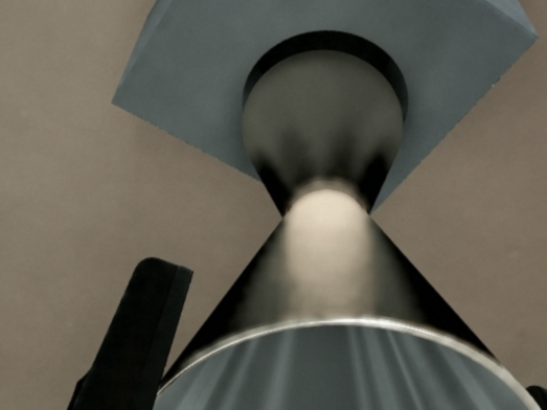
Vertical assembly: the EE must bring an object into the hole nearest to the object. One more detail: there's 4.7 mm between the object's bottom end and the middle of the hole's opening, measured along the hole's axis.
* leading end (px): (322, 127)
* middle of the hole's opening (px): (324, 106)
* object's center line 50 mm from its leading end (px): (325, 220)
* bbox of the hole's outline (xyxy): [242, 30, 407, 173]
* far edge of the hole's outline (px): (327, 173)
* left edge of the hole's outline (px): (242, 109)
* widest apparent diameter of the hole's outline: 166 px
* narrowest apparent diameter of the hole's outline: 142 px
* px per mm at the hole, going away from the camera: 3.4
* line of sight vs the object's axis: 20 degrees
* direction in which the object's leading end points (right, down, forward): [0.03, -0.38, 0.92]
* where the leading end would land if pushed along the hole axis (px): (321, 117)
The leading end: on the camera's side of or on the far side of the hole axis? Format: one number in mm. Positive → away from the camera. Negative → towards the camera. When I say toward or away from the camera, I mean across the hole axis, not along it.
3.3
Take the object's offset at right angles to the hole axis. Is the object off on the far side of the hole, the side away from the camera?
Yes
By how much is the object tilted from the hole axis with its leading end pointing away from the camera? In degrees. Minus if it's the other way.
13
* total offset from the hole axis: 3.4 mm
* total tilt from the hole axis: 13 degrees
